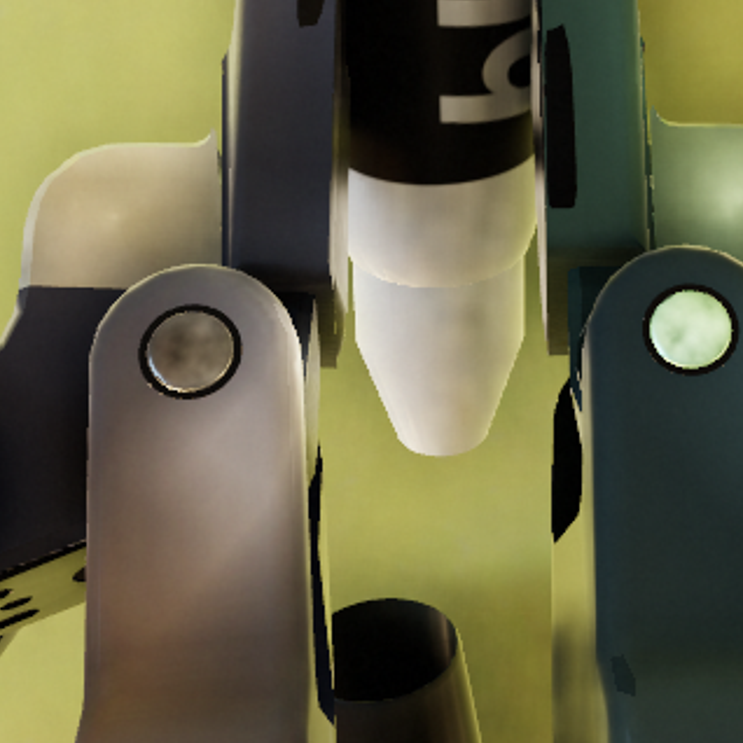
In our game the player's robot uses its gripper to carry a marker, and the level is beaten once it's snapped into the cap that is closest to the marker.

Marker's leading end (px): [442, 429]
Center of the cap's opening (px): [378, 650]
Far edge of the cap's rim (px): [374, 602]
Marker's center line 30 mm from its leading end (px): [435, 120]
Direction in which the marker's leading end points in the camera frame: [-0.01, 0.91, 0.41]
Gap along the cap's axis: 22.9 mm
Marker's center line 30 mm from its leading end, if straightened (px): [412, 112]
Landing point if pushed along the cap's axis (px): [463, 642]
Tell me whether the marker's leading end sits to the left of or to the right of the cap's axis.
Right
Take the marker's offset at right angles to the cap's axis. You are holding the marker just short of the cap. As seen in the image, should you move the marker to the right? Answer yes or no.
No
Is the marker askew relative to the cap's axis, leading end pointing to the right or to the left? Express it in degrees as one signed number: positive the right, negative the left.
-3
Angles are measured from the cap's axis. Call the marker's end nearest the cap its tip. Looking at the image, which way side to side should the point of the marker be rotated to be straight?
Right
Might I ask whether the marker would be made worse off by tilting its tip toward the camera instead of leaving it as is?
No
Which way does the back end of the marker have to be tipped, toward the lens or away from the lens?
Away from the lens
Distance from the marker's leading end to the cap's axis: 7.9 mm
